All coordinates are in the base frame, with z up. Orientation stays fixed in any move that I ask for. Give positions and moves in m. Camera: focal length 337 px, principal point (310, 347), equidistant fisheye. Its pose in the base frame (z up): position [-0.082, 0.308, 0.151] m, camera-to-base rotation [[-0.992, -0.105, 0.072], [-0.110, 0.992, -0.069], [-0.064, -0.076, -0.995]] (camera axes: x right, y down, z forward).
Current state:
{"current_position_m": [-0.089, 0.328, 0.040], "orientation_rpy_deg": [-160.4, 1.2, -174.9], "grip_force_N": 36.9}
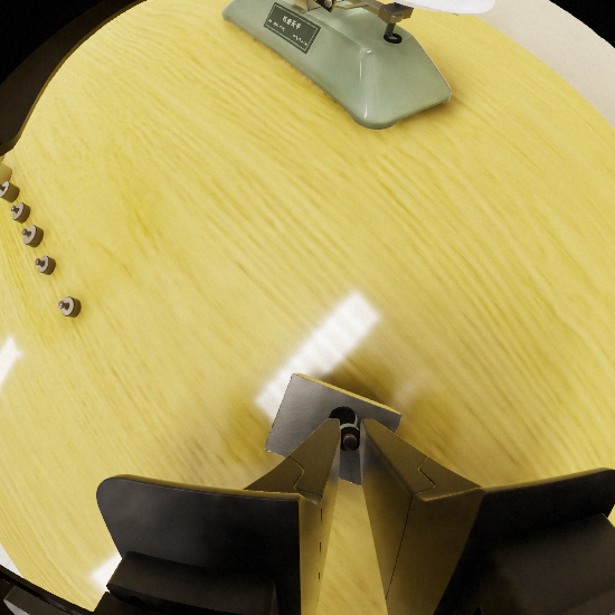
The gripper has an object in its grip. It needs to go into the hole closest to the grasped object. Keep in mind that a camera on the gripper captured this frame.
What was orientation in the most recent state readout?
[-160.4, 1.2, -174.9]
